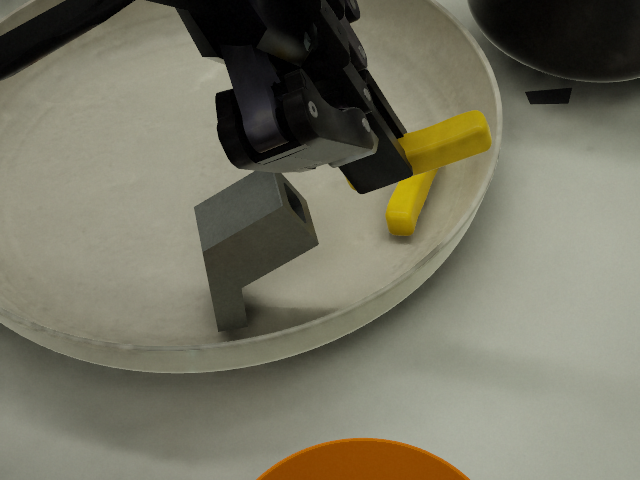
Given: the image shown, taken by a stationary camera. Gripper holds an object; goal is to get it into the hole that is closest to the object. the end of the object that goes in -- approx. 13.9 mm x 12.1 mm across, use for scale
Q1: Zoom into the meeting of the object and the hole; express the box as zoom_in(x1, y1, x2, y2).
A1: zoom_in(270, 30, 510, 270)
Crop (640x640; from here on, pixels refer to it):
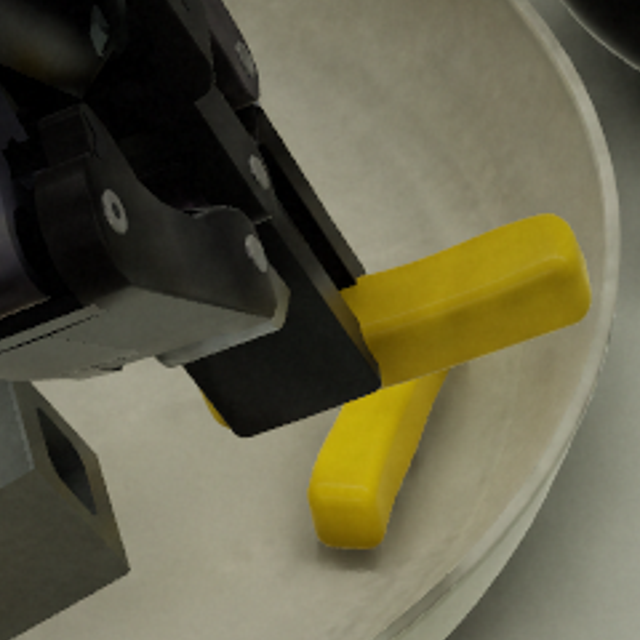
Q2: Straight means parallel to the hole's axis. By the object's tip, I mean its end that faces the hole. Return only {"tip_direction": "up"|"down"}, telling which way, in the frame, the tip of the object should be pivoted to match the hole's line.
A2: {"tip_direction": "down"}
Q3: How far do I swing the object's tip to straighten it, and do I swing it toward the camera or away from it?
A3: 3°, toward the camera
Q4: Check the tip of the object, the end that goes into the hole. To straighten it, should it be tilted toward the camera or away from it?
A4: Toward the camera
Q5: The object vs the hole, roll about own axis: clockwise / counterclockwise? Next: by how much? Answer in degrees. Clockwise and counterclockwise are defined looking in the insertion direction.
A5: 0°
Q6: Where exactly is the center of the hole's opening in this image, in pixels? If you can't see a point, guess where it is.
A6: (66, 461)
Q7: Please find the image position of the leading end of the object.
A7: (201, 383)
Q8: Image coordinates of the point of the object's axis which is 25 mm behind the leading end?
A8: (374, 328)
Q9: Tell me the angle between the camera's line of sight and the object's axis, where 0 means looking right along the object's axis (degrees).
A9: 76
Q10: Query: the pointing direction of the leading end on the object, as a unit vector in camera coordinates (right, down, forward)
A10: [-0.92, 0.28, 0.28]
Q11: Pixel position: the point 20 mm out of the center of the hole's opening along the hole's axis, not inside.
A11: (190, 390)
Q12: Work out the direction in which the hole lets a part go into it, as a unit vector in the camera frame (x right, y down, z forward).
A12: [-0.85, 0.48, 0.24]
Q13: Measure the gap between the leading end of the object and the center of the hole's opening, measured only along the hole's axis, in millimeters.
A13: 21.9
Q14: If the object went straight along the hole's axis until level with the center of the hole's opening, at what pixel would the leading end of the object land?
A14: (65, 461)
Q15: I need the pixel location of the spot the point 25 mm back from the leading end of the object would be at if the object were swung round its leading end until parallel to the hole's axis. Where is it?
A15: (360, 291)
